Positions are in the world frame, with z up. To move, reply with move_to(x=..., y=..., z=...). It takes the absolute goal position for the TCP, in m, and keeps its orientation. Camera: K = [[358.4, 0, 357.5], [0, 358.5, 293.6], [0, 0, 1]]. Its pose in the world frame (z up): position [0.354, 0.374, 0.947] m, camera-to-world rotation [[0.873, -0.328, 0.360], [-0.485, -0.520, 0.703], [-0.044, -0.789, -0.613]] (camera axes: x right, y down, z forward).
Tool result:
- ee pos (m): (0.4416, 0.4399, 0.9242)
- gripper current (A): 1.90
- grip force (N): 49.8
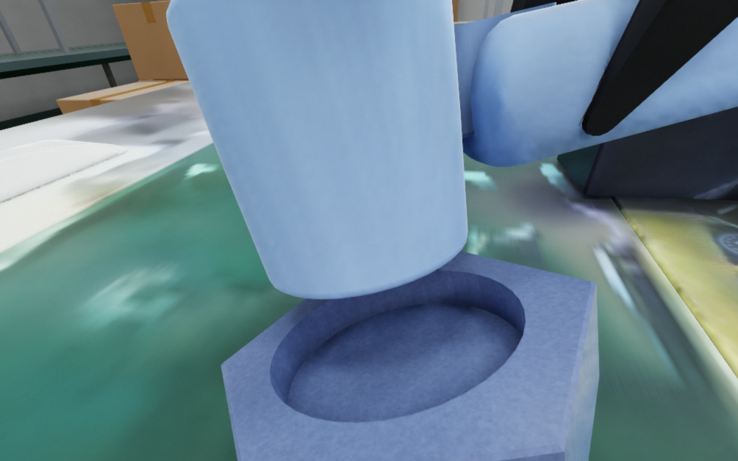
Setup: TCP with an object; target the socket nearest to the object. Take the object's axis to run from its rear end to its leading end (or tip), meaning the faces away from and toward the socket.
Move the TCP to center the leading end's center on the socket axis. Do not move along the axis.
move_to(x=0.4337, y=0.4227, z=0.9291)

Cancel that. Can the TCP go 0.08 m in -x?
move_to(x=0.3616, y=0.4399, z=0.9242)
